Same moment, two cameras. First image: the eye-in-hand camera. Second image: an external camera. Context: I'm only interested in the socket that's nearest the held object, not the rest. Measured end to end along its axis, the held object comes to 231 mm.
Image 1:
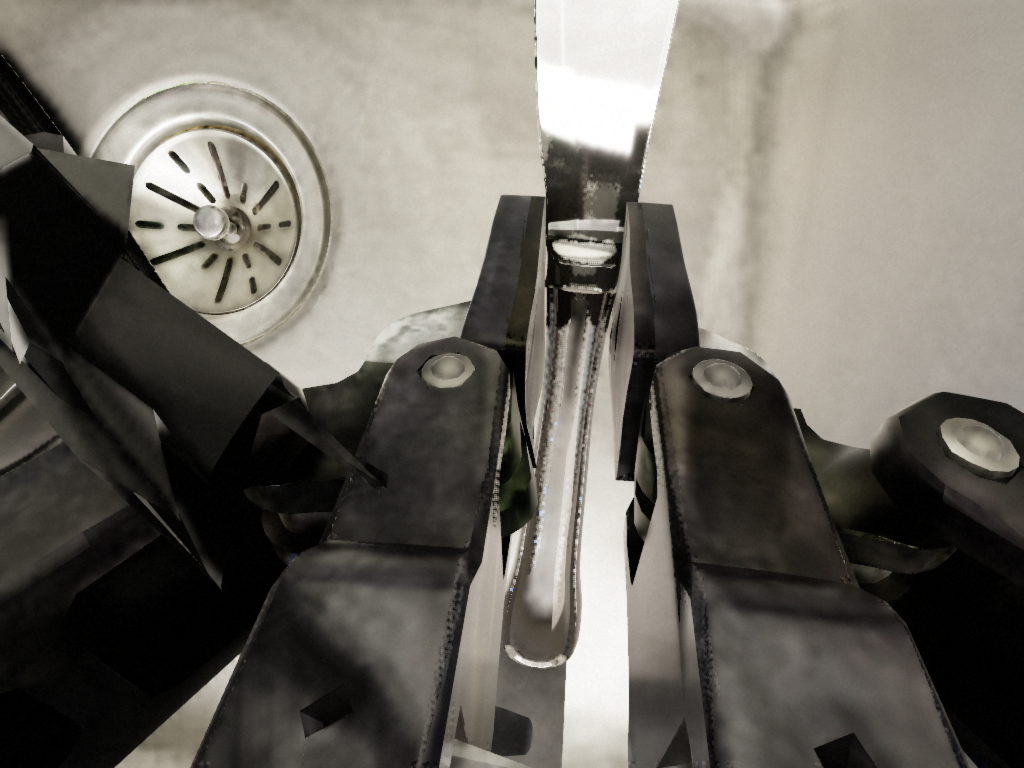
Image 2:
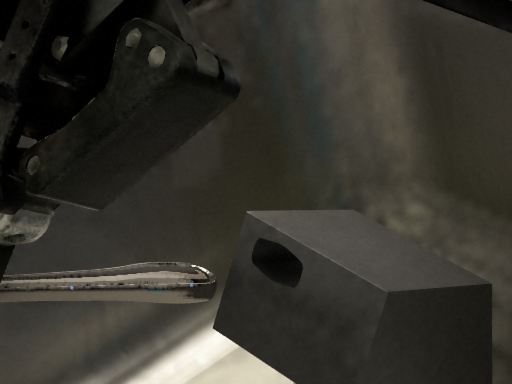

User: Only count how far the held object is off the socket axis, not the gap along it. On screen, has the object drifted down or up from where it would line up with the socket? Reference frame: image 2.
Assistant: Down
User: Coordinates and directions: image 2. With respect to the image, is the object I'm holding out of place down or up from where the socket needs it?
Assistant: down
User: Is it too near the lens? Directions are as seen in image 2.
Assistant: No
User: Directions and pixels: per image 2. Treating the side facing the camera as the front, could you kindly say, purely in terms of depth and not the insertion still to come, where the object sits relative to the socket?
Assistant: Behind it
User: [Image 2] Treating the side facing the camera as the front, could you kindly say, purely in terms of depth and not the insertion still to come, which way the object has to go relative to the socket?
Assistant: Toward the front
